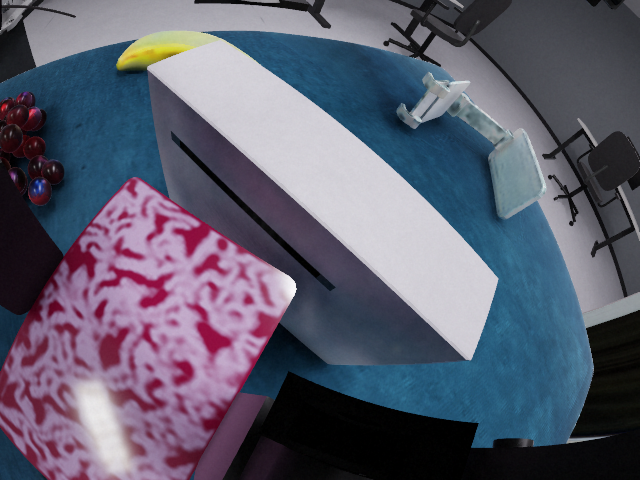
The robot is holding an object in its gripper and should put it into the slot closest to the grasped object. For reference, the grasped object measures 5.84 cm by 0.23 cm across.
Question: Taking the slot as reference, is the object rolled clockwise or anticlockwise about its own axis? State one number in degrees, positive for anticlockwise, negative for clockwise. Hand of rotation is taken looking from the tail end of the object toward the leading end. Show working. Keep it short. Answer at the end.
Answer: Across its leading end, its midline runs from (136, 176) to (297, 283)
Matched to the slot, that would run from (135, 175) to (297, 283)
So it's rolled about 1° anticlockwise
So: +1
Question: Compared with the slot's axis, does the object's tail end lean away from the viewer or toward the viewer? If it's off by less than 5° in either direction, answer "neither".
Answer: neither
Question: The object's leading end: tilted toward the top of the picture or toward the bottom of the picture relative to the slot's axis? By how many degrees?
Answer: up, 11°
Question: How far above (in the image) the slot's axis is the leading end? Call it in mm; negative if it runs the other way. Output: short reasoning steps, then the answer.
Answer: Leading end at (207, 226), slot at (240, 203)
Gap along the axis ≈ 11.8 mm
Pushed straight in, it lands at (238, 200)
Its miss has a component of 3.2 px toward the top of the picture
Scale that way ≈ 3.48 px/mm
Offset = 3.2 / 3.48 = 0.9 mm
So: +0.9
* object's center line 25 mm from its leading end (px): (151, 302)
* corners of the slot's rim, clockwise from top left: (179, 139), (320, 274), (316, 278), (180, 147)
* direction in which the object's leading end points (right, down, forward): [0.43, -0.75, 0.50]
